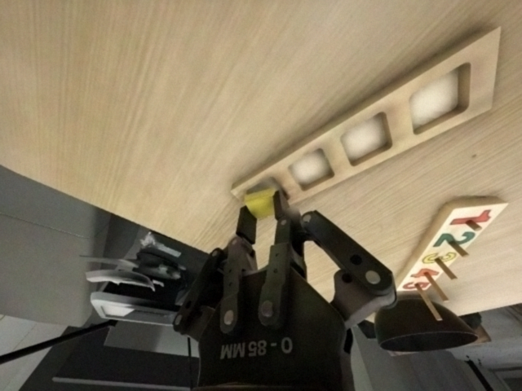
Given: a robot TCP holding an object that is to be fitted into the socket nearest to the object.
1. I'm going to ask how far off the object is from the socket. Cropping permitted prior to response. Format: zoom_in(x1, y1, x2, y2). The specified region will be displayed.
zoom_in(220, 150, 320, 250)
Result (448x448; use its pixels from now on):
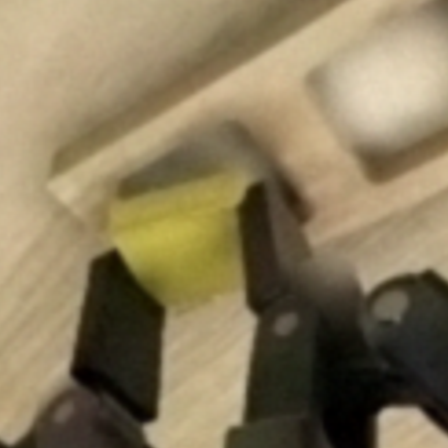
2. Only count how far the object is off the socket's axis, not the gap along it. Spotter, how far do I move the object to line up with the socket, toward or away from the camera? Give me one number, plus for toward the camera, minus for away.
+2.2 mm
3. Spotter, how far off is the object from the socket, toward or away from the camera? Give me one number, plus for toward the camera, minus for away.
-2.2 mm
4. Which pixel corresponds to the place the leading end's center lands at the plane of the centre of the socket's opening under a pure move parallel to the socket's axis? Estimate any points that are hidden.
(195, 211)
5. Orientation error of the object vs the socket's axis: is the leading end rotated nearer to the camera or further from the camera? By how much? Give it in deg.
Nearer, 8°
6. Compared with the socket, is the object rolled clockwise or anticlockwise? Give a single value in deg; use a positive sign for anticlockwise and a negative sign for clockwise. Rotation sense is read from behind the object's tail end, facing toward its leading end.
-17
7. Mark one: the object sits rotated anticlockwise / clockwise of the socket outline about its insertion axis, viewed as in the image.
clockwise
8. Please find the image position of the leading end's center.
(195, 225)
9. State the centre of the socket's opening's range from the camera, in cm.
17.7 cm
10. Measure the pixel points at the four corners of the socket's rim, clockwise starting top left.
(108, 187), (235, 113), (316, 219), (195, 279)
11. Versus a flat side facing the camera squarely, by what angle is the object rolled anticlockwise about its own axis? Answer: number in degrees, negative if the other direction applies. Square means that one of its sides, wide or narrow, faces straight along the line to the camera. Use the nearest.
14
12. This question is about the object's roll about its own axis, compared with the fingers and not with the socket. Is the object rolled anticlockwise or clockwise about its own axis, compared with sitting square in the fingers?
Clockwise
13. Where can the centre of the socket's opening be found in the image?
(213, 203)
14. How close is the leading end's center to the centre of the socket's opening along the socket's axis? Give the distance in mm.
5.6 mm
